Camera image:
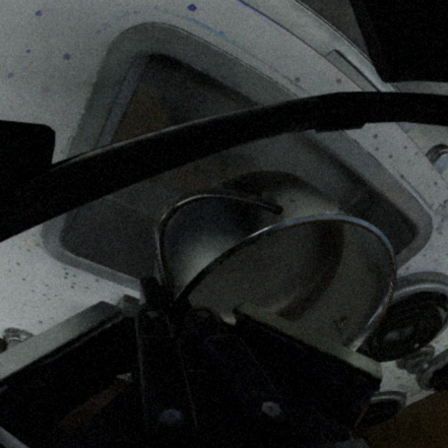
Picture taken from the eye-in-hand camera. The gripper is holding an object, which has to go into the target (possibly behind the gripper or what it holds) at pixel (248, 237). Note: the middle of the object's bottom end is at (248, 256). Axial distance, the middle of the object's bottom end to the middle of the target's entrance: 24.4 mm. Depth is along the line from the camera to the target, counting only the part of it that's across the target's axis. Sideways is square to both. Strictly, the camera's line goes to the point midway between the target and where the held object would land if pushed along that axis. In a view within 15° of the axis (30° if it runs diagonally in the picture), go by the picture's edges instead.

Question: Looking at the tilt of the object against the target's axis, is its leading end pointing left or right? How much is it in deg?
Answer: left, 15°
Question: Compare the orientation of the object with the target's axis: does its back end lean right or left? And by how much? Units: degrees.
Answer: right, 15°
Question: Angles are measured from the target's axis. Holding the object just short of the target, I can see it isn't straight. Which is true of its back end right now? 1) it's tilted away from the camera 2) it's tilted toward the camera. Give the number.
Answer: 2
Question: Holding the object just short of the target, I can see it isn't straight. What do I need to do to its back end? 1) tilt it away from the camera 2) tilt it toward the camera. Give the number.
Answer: 1
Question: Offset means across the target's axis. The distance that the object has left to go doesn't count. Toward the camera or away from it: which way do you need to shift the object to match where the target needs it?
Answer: Away
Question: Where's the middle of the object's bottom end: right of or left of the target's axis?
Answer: left
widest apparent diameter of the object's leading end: 168 px
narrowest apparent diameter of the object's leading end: 129 px
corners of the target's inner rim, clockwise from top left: (140, 42), (422, 235), (286, 339), (54, 248)
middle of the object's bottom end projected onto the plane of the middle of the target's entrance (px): (243, 229)
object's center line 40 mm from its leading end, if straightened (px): (255, 311)
